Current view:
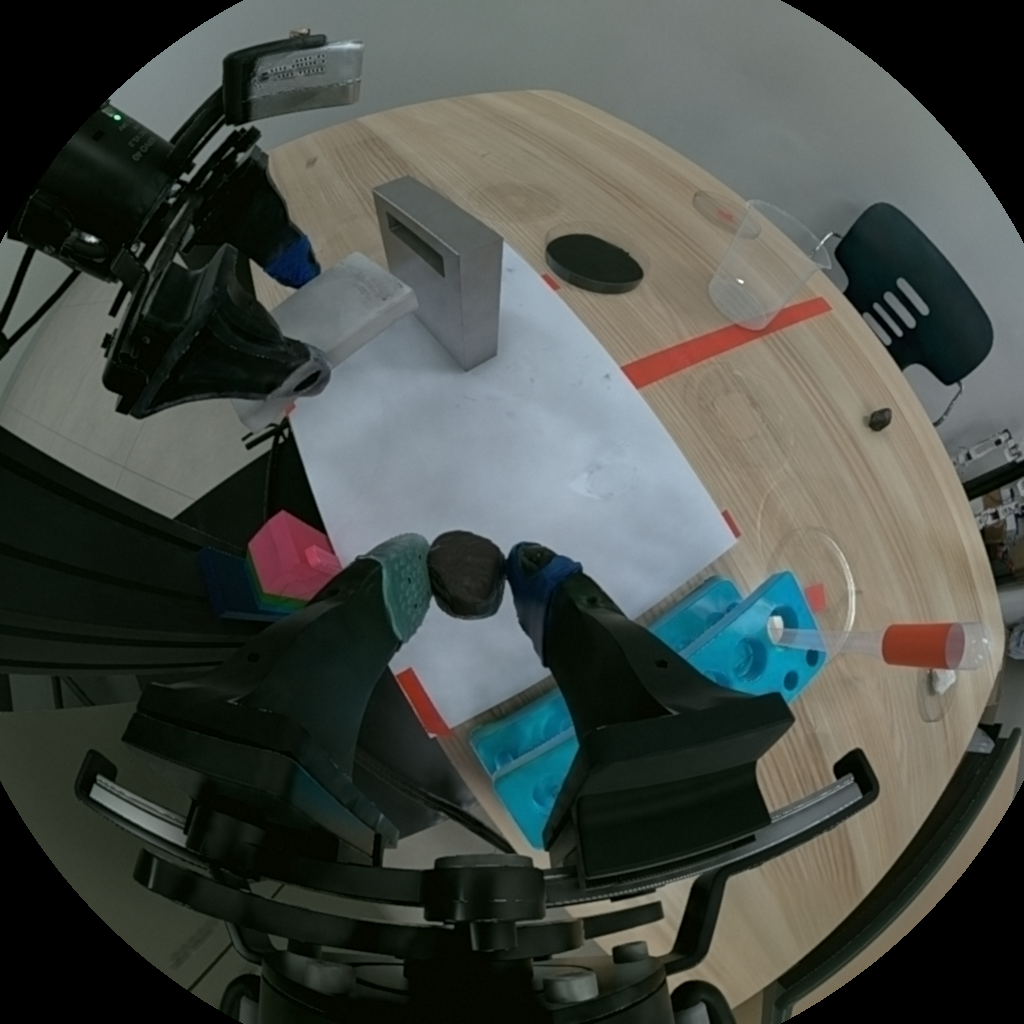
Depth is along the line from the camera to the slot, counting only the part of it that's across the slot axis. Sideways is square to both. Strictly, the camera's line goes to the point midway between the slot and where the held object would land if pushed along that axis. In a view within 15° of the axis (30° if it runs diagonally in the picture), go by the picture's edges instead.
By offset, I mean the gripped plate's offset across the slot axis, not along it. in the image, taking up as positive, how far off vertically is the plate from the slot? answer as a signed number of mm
-11.4 mm

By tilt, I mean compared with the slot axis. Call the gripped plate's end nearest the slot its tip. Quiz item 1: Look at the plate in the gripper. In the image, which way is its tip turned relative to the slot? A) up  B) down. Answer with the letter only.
A
